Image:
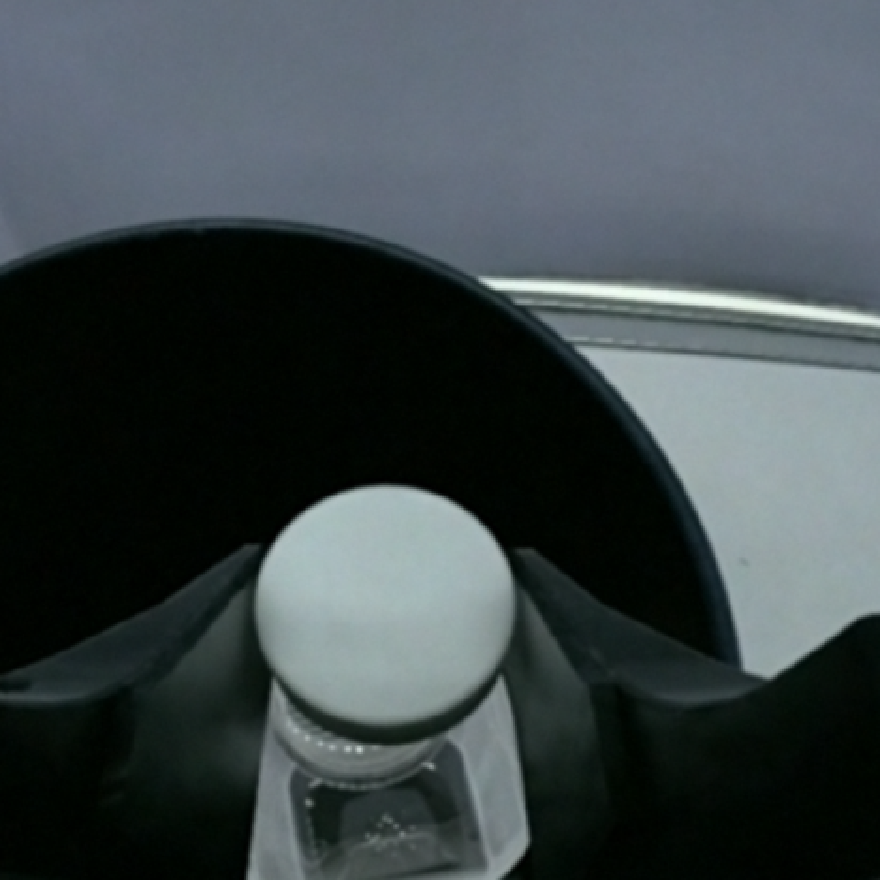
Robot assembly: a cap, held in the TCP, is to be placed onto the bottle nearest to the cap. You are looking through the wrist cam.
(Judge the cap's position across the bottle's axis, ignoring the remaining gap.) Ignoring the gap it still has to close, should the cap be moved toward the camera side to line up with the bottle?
No
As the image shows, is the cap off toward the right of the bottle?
Yes
